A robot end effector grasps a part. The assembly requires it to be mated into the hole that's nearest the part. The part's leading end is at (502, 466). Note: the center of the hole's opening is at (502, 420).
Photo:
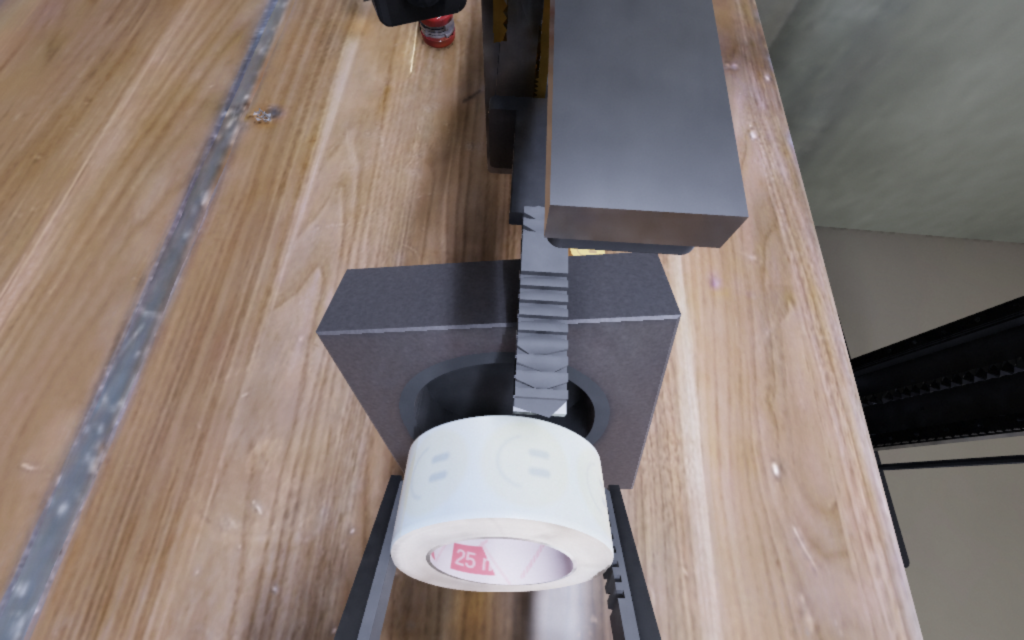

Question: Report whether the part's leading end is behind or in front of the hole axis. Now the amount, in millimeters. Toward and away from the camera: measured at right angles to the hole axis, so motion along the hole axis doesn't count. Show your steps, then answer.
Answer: Leading end at (502, 466), hole at (502, 420)
Gap along the axis ≈ 16.3 mm
Pushed straight in, it lands at (504, 425)
Its miss has a component of 4.5 px away from the viewer
Scale that way ≈ 1.42 px/mm
Offset = 4.5 / 1.42 = 3.2 mm
Answer: Behind, 3.2 mm
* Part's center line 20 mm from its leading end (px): (500, 527)
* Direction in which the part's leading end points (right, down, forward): [0.02, -0.70, 0.71]
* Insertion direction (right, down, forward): [0.02, -0.70, 0.71]
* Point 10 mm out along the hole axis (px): (501, 445)
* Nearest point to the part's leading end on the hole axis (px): (500, 462)
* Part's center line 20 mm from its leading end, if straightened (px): (500, 527)
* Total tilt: 1 deg
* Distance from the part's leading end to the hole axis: 3.2 mm
